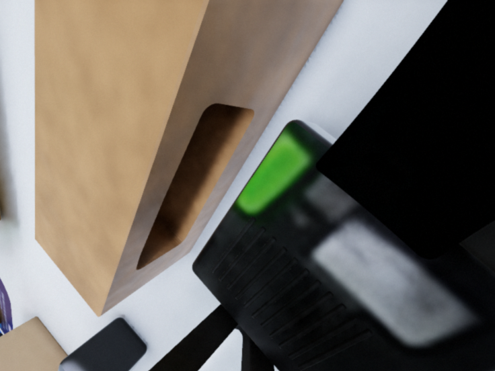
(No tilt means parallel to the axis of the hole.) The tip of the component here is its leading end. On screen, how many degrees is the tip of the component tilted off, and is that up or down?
2°, up
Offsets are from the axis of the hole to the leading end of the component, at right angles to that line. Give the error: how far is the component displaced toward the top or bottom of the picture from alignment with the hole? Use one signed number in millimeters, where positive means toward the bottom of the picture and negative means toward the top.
-12 mm
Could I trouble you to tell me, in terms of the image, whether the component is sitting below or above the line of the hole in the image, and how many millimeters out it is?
Above, 12 mm
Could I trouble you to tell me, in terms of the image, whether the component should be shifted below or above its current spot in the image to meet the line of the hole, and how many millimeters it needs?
Below, 12 mm
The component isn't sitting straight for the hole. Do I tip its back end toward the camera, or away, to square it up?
Away
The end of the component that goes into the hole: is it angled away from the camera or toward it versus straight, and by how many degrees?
Away from the camera, 2°
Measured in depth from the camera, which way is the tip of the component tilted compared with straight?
Away from the camera
